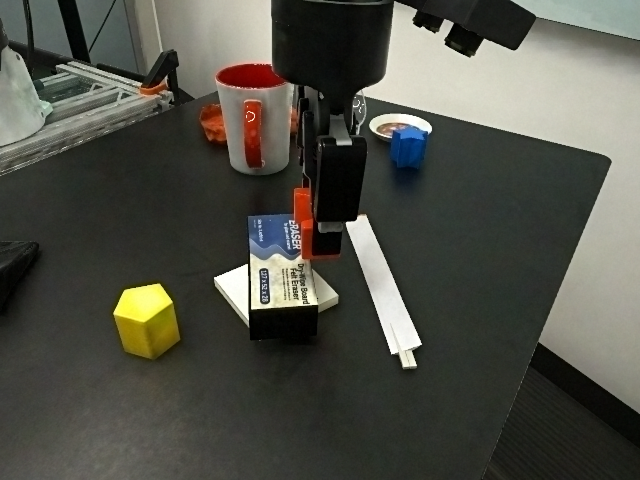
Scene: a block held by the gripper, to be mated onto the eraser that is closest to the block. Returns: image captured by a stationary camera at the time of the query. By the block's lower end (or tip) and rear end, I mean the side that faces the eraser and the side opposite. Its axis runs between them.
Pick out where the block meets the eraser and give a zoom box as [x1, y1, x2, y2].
[200, 150, 490, 440]
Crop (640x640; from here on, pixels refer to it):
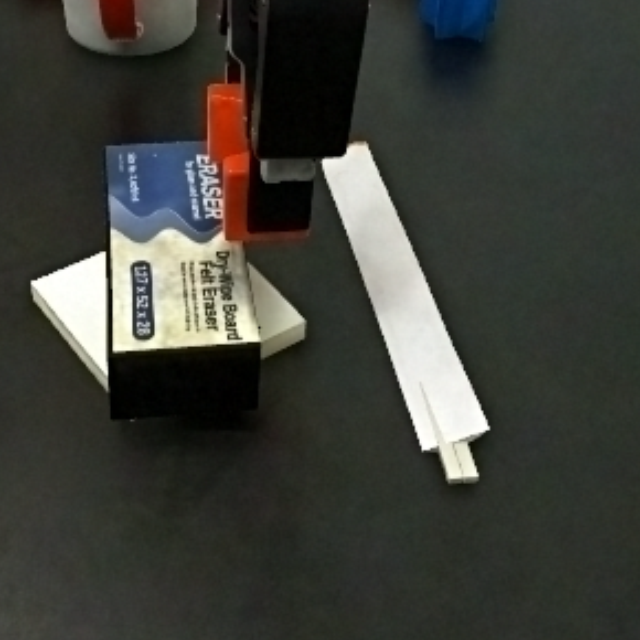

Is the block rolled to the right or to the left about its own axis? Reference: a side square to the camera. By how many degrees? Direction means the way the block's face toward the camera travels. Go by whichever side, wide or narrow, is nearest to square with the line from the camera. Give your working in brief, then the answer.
Across its lower end, its midline runs from x=215, y=194 to x=295, y=189
Square to the camera, that would run from x=215, y=190 to x=295, y=193
So it's rolled about 9° to the right
Answer: right, 9°

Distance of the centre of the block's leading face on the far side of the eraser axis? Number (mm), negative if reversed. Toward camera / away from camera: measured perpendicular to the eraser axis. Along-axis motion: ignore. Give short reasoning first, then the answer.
Lower end at x=255, y=192, eraser at x=174, y=234
Gap along the axis ≈ 17.9 mm
Pushed straight on, it lands at x=254, y=230
Its miss has a component of 3.4 px further from the camera
Scale that way ≈ 1.64 px/mm
Offset = 3.4 / 1.64 = 2.1 mm
Answer: 2.1

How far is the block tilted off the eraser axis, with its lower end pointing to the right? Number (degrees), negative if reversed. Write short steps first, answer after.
Lower end at x=255, y=192
10 mm back along its center line: x=256, y=169
If it were straight, that would be at x=256, y=169
The difference has a component of 0.3 px to the right
At about 2.78 px/mm, that's 0.3 / 2.78 = 0.1 mm
Its rear end leans asin(0.1 / 10) = 1° that way, so its lower end points to the left
Answer: -1

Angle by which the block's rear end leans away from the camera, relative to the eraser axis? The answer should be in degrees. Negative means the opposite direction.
1

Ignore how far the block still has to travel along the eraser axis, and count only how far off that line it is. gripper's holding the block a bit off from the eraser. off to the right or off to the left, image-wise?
to the right

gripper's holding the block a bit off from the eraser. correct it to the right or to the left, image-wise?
to the left
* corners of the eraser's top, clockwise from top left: x=102, y=144, x=225, y=138, x=264, y=348, x=107, y=360
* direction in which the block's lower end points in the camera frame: [-0.03, 0.82, 0.57]
